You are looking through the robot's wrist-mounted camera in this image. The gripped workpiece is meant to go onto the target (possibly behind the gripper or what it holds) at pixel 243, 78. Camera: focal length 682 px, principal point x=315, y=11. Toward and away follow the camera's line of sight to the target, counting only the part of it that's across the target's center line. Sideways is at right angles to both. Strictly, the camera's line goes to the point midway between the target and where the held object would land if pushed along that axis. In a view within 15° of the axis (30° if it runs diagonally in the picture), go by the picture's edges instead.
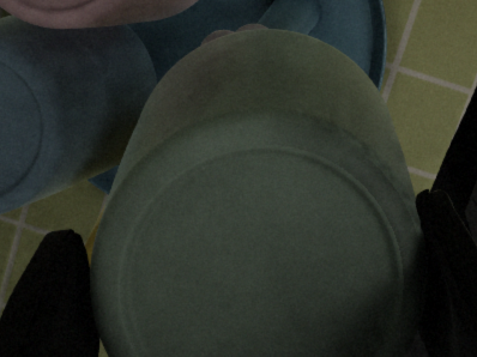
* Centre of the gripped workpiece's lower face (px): x=266, y=161
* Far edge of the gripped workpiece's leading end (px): x=206, y=280
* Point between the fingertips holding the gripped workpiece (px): x=261, y=238
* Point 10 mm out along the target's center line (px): x=237, y=86
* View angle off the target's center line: 16°
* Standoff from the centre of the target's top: 12 mm
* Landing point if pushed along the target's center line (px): x=271, y=148
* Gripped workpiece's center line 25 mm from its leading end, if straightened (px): x=253, y=196
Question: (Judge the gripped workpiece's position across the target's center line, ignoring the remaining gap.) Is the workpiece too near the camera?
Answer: No
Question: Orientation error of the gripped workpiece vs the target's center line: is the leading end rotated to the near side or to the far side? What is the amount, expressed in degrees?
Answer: 8° to the far side
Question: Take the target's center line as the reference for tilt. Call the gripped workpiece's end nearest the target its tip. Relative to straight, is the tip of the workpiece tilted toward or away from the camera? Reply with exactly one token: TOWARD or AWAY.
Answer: AWAY
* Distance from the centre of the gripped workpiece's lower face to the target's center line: 23 mm
